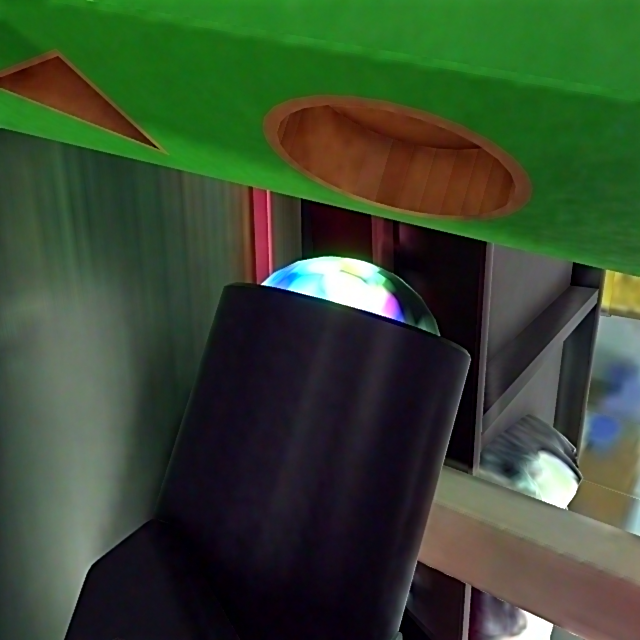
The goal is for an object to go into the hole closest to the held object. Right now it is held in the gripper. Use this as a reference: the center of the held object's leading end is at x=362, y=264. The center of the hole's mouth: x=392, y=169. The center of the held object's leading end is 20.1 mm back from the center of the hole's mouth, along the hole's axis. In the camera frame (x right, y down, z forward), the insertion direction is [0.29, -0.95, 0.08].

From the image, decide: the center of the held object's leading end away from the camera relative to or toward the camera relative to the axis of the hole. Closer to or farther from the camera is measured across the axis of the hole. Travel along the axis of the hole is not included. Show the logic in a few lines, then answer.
Leading end at x=362, y=264, hole at x=392, y=169
Gap along the axis ≈ 20.1 mm
Pushed straight in, it lands at x=394, y=157
Its miss has a component of 11.6 px toward the camera
Scale that way ≈ 2.04 px/mm
Offset = 11.6 / 2.04 = 5.7 mm
So: toward

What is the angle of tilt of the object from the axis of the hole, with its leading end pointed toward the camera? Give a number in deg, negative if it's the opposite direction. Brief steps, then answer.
Leading end at x=362, y=264
50 mm back along its center line: x=281, y=545
If it were straight, that would be at x=280, y=543
The difference has a component of 1.4 px toward the camera
At about 1.91 px/mm, that's 1.4 / 1.91 = 0.7 mm
Its tail end leans asin(0.7 / 50) = 1° that way, so its leading end points away from the camera
So: -1
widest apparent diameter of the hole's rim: 246 px
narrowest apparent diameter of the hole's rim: 92 px
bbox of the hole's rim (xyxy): [277, 105, 514, 215]
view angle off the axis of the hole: 69°
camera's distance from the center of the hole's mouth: 11.2 cm
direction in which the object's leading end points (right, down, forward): [0.28, -0.96, 0.09]
